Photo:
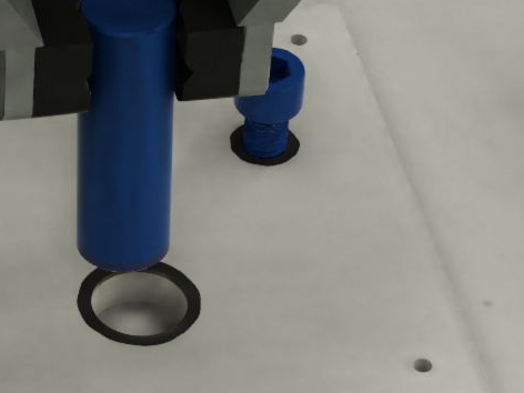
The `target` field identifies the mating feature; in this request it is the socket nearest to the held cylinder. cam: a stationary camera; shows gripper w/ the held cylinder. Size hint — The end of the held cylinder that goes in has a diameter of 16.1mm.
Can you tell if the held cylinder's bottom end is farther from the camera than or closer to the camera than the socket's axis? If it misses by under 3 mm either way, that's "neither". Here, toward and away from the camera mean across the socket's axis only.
Closer

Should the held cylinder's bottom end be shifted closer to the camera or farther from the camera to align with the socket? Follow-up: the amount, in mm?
4.7 mm farther

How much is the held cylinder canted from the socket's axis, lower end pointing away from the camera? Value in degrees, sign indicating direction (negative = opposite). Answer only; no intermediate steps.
-4.7

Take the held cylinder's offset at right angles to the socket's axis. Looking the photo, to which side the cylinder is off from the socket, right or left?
Left

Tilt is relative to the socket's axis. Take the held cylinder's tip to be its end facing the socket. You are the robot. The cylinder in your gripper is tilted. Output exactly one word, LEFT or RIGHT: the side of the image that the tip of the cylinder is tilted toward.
RIGHT
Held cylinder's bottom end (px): (123, 245)
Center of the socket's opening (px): (139, 301)
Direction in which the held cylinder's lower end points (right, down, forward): [-0.03, 0.79, 0.62]
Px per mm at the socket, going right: 5.7
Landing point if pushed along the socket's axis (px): (119, 319)
